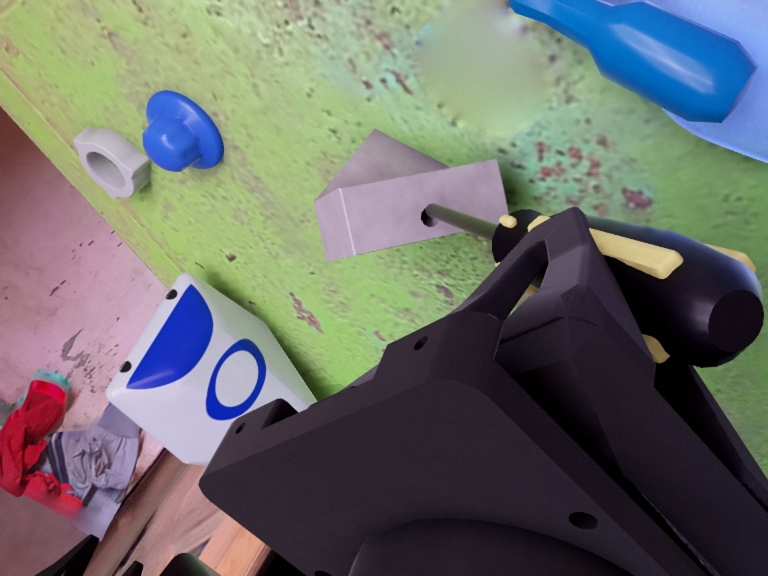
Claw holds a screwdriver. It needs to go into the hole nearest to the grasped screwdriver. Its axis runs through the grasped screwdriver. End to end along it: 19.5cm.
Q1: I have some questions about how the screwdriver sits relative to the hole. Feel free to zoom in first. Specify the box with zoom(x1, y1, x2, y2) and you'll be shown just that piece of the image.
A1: zoom(380, 150, 480, 250)
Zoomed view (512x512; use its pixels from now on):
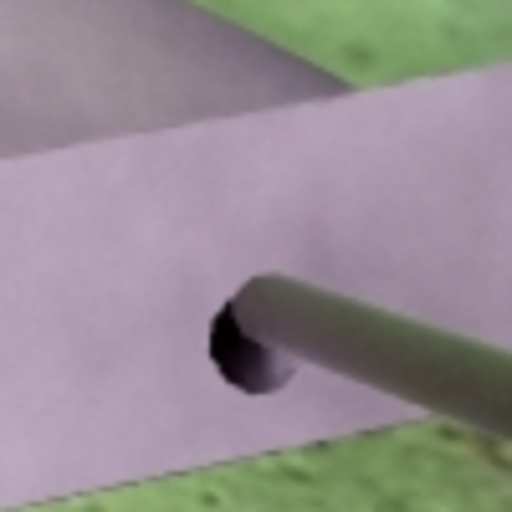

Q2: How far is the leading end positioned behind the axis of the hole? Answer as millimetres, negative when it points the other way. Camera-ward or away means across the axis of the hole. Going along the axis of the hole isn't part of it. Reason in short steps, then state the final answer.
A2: Leading end at (232, 295), hole at (256, 343)
Gap along the axis ≈ 6.0 mm
Pushed straight in, it lands at (205, 304)
Its miss has a component of 37.3 px toward the viewer
Scale that way ≈ 10.78 px/mm
Offset = 37.3 / 10.78 = 3.5 mm
So: -3.5

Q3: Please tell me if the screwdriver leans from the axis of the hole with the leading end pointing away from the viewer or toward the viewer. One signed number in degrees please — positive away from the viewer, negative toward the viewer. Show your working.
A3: Leading end at (232, 295)
50 mm back along its center line: (439, 371)
If it were straight, that would be at (499, 207)
The difference has a component of 94.6 px toward the viewer
At about 12.59 px/mm, that's 94.6 / 12.59 = 7.5 mm
Its tail end leans asin(7.5 / 50) = 9° that way, so its leading end points away from the viewer
So: 9

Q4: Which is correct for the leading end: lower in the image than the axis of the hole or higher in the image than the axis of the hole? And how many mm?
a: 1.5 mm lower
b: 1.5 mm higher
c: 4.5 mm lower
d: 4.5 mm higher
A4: d

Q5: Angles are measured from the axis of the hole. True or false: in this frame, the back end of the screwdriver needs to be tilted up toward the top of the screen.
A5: True
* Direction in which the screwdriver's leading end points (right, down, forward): [-0.24, -0.21, 0.95]
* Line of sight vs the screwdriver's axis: 18°
